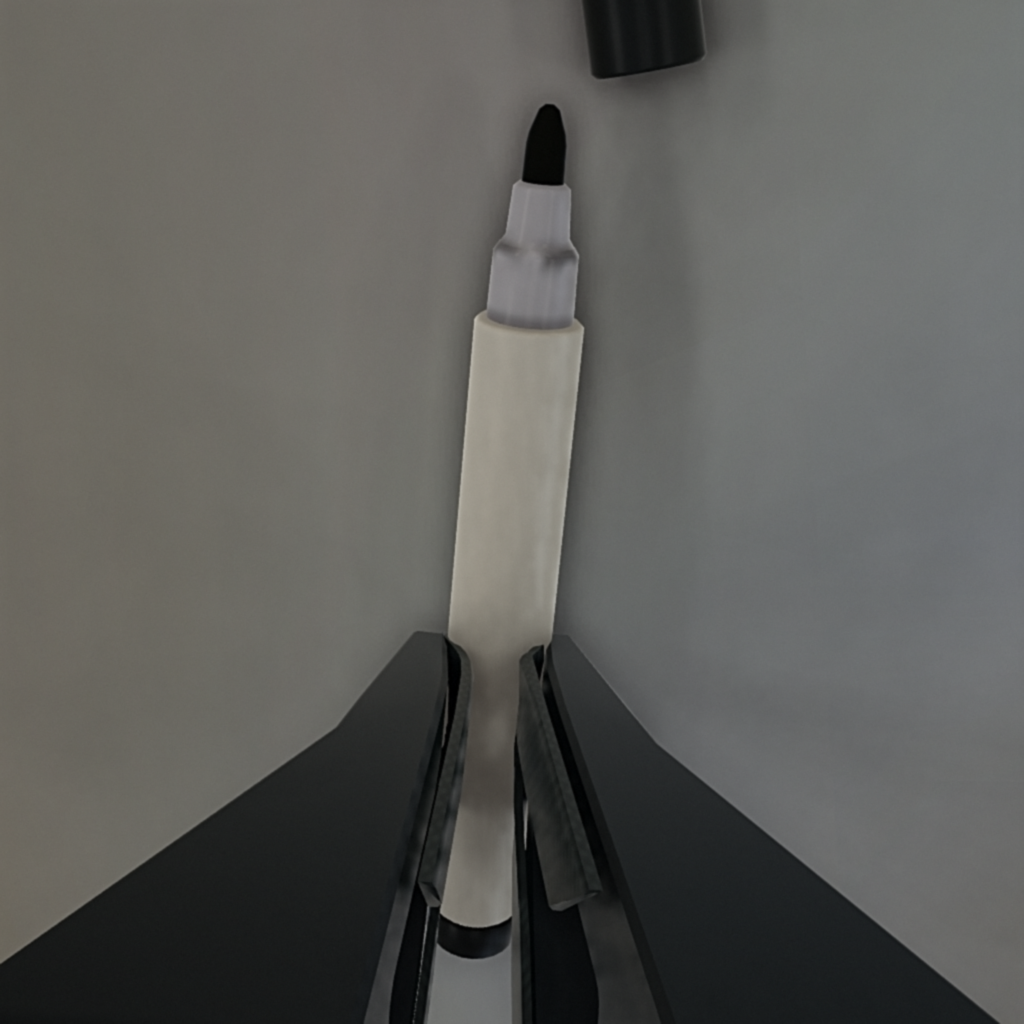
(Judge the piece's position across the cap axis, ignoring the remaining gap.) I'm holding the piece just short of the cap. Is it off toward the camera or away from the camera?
It's off toward the camera.
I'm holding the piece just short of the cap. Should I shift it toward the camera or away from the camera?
I should shift it away from the camera.
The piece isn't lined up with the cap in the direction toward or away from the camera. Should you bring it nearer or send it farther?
Farther
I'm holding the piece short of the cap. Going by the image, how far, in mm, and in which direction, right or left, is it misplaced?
9.4 mm, left
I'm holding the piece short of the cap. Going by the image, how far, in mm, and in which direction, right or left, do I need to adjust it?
9.4 mm, right
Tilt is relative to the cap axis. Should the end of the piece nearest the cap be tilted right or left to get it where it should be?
left
